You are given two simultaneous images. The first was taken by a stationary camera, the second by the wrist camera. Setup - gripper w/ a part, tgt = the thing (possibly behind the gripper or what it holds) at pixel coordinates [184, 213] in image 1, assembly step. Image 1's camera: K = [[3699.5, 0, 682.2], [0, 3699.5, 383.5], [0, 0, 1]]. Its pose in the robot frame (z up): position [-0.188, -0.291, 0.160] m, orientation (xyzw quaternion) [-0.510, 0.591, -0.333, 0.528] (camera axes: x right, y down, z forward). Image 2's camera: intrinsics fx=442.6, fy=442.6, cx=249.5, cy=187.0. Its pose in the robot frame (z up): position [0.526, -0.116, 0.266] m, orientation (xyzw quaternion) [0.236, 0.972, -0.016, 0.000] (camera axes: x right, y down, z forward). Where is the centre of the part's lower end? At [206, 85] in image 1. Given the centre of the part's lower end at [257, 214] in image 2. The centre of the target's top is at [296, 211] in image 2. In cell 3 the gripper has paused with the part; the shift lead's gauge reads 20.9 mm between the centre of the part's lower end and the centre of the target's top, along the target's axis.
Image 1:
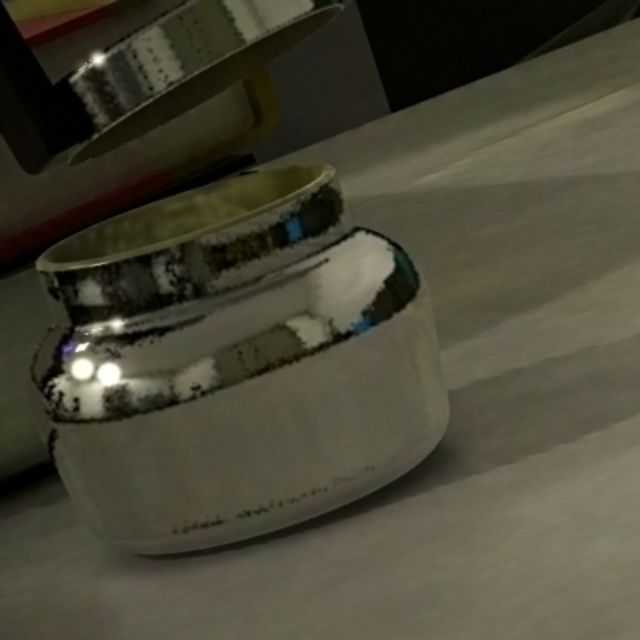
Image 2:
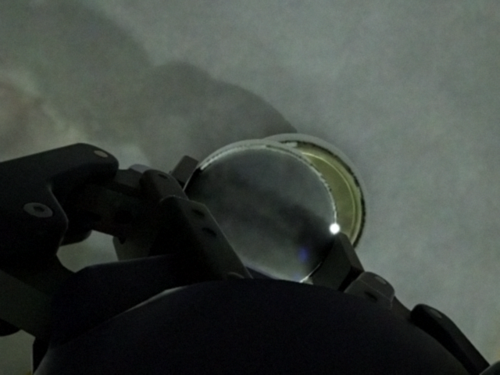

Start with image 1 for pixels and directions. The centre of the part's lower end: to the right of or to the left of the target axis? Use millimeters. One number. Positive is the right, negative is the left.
11.9

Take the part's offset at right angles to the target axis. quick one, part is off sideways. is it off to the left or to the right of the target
to the right

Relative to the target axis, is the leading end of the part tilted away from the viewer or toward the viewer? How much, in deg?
11.4° toward

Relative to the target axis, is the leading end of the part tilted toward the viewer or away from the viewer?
Toward

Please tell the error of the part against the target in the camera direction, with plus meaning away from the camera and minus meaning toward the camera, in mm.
+14.1 mm
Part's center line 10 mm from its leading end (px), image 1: [180, 41]
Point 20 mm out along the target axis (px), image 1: [152, 115]
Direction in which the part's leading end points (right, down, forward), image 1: [0.50, 0.86, 0.05]
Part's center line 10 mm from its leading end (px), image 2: [257, 222]
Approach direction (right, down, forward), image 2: [0.01, 0.03, 1.00]
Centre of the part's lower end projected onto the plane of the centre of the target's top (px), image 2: [256, 212]
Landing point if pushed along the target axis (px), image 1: [238, 185]
